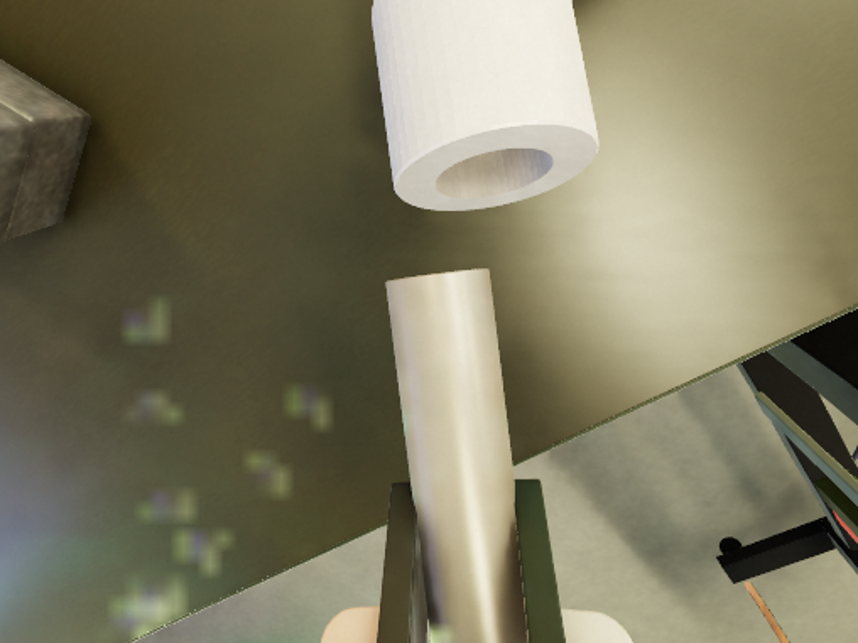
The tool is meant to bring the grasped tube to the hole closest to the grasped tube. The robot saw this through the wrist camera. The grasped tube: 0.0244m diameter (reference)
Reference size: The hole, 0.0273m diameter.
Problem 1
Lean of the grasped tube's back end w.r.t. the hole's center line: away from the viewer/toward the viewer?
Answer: Away

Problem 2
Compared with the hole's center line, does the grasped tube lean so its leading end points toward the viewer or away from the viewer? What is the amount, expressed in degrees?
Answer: Toward, 9°

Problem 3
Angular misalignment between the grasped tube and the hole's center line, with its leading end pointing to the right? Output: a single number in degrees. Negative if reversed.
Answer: 2

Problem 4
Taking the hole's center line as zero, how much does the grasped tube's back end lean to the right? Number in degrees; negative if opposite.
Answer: -2

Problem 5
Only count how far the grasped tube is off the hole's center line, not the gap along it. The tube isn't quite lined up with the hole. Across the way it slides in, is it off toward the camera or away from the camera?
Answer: away

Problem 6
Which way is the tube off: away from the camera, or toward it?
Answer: away

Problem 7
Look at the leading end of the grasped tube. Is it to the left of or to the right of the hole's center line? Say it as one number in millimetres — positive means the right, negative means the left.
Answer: -16.4

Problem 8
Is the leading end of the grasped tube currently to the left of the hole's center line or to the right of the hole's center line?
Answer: Left
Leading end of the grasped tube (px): [436, 275]
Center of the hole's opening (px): [493, 176]
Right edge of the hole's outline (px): [553, 164]
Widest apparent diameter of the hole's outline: 121 px
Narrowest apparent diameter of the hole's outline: 44 px
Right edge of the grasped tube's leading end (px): [488, 268]
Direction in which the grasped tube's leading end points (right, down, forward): [-0.12, -0.99, -0.02]
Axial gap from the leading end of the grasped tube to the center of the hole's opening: 20.8 mm
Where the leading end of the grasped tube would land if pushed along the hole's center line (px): [425, 191]
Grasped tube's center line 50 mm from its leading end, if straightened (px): [467, 494]
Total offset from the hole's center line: 16.5 mm
